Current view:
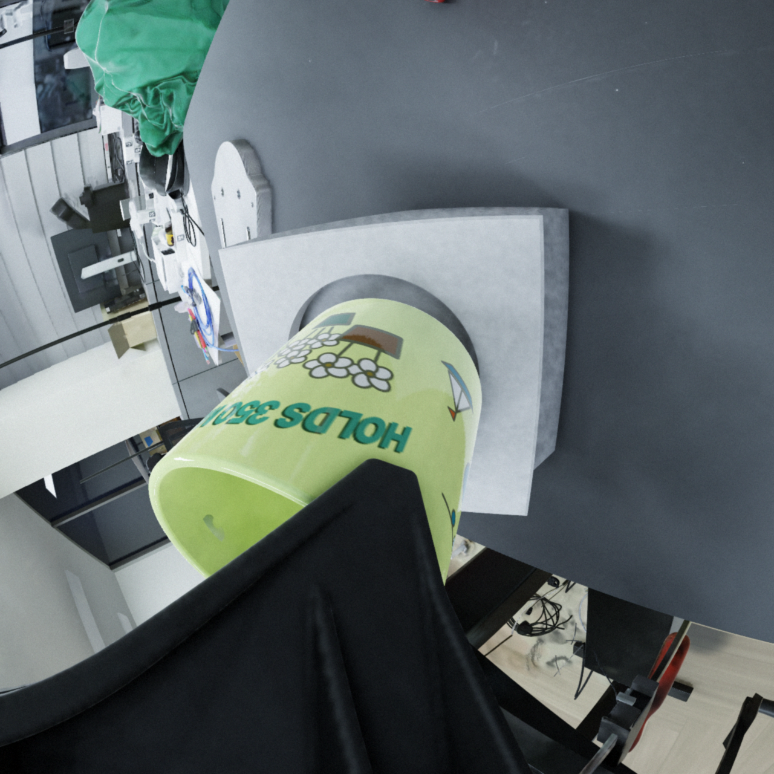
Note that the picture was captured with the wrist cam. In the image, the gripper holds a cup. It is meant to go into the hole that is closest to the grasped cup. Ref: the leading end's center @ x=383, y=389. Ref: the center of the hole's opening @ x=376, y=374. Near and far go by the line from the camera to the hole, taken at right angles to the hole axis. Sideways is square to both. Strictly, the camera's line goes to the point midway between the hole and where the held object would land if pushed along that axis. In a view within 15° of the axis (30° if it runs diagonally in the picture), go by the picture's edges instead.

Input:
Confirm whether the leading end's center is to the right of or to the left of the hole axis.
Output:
Right
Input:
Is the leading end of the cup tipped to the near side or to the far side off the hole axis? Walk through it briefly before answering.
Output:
Leading end at x=383, y=389
50 mm back along its center line: x=338, y=468
If it were straight, that would be at x=339, y=462
The difference has a component of 5.7 px to the far side
At about 2.05 px/mm, that's 5.7 / 2.05 = 2.8 mm
Its tail end leans asin(2.8 / 50) = 3° that way, so its leading end points to the near side
Final answer: Near side
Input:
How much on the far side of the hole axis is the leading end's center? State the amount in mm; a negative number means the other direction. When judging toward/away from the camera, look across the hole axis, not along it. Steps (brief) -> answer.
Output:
Leading end at x=383, y=389, hole at x=376, y=374
Gap along the axis ≈ 6.1 mm
Pushed straight in, it lands at x=387, y=383
Its miss has a component of 1.6 px to the far side
Scale that way ≈ 1.9 px/mm
Offset = 1.6 / 1.9 = 0.8 mm
Final answer: 0.8
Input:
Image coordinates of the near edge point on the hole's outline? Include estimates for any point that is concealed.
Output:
x=429, y=291
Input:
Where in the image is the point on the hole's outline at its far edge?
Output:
x=337, y=437
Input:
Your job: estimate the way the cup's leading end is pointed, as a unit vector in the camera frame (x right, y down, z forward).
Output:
[0.29, -0.52, 0.80]
